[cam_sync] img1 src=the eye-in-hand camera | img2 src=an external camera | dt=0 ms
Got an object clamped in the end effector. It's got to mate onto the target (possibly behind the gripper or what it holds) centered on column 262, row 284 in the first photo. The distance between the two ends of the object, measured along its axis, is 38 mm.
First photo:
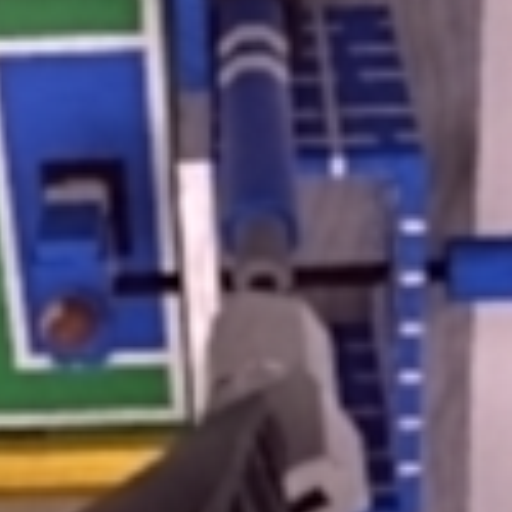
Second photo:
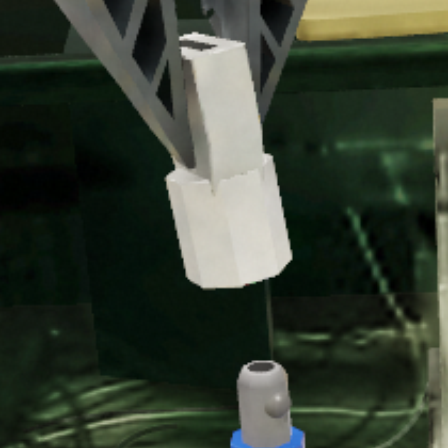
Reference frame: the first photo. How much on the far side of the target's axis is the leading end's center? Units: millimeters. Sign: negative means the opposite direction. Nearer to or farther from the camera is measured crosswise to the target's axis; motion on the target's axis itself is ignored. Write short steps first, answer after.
The first photo: leading end at (265, 345), target at (262, 284)
The second photo: leading end at (239, 270), target at (261, 367)
Let g be the gap along the axis, d the offset away from the first photo's camera, and s the offset to the right in the first photo
s ≈ 0.0 mm
In the first photo it looks 8.2 mm out along the axis: 0.58 g + 0.82 d = 8.2
In the second photo it looks 16.0 mm out along the axis: 0.92 g - 0.05 d + 0.39 s = 16.0
Solving: g = 17.3 mm, d = -2.2 mm
Final answer: -2.2
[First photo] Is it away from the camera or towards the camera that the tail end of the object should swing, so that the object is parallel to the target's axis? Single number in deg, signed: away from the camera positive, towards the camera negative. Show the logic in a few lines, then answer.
If it were straight, the object would be seen about 37° from end-on
It's seen about 31° from end-on
Its tail end leans 37 - 31 = 6° towards the camera, so its leading end points away from the camera
Final answer: 6
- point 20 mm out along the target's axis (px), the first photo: (266, 371)
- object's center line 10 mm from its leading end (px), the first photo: (267, 386)
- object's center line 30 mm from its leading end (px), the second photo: (203, 93)
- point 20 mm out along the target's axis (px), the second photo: (251, 254)
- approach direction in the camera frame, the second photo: [0.12, 0.94, 0.32]
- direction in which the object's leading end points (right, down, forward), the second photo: [0.23, 0.93, 0.28]
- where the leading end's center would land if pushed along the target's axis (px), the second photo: (247, 367)
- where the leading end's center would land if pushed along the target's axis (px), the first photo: (262, 272)
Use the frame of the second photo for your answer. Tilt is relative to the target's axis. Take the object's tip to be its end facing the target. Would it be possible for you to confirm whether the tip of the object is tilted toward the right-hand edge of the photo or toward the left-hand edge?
It is tilted toward the right-hand edge.
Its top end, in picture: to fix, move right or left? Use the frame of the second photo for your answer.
right
